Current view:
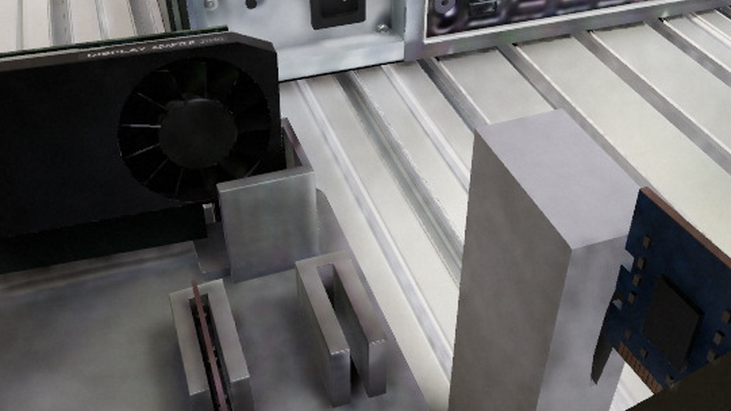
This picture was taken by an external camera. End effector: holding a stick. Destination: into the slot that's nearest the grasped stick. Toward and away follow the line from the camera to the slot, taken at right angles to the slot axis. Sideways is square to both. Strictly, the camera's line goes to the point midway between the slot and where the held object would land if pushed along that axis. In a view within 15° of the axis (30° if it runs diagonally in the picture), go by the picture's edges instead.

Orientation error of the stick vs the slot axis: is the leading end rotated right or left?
left

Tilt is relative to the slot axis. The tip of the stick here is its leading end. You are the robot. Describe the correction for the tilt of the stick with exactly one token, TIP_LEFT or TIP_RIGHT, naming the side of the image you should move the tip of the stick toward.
TIP_RIGHT

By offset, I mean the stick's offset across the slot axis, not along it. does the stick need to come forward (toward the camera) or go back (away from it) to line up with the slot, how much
back, 20.5 mm

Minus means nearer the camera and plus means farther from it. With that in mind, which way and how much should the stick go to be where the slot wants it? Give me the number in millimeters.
+20.5 mm
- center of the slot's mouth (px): [608, 332]
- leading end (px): [623, 267]
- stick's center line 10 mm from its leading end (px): [667, 311]
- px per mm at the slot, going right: 5.8
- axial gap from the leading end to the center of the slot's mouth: 4.1 mm
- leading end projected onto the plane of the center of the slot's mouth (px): [608, 249]
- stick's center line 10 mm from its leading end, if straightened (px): [664, 314]
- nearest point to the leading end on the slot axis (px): [622, 350]
